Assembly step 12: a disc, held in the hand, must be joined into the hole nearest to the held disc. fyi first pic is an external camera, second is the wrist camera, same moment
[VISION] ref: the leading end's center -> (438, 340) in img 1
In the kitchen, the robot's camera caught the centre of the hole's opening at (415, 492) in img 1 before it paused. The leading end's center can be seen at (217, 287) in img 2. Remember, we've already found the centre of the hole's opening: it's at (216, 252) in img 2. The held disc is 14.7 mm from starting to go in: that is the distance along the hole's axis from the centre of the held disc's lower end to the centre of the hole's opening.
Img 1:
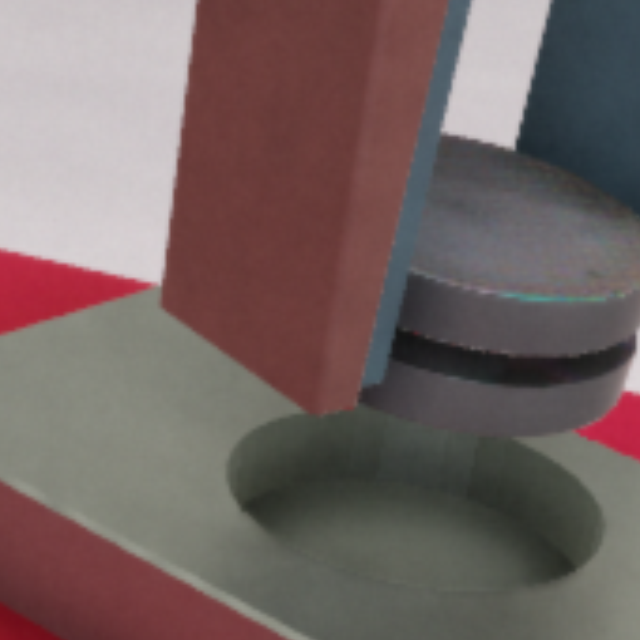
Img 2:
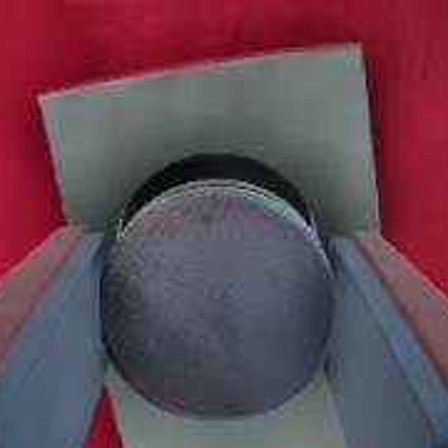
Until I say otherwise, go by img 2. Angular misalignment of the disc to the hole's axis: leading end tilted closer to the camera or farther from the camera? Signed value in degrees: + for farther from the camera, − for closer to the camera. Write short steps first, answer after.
Leading end at (217, 287)
10 mm back along its center line: (217, 307)
If it were straight, that would be at (218, 313)
The difference has a component of 6.5 px closer to the camera
At about 6.65 px/mm, that's 6.5 / 6.65 = 1.0 mm
Its rear end leans asin(1.0 / 10) = 6° that way, so its leading end points farther from the camera
=> 6

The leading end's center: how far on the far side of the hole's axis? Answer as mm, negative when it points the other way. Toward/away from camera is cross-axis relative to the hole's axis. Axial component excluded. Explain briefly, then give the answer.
Img 2: leading end at (217, 287), hole at (216, 252)
Img 1: leading end at (438, 340), hole at (415, 492)
Let g be the gap along the axis, d the offset away from img 2's camera, and s the offset to the right in img 2
s ≈ 0.0 mm
In img 2 it looks 5.3 mm out along the axis: 0.32 g + 0.95 d = 5.3
In img 1 it looks 13.4 mm out along the axis: 0.9 g + 0.28 d - 0.34 s = 13.4
Solving: g = 14.7 mm, d = 0.6 mm
=> 0.6
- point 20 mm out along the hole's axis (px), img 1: (453, 287)
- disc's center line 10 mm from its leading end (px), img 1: (466, 237)
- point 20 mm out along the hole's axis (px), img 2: (218, 296)
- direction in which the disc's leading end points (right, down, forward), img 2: [-0.01, -0.40, 0.91]
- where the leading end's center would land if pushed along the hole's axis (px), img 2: (216, 256)
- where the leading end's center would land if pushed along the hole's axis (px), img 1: (410, 489)
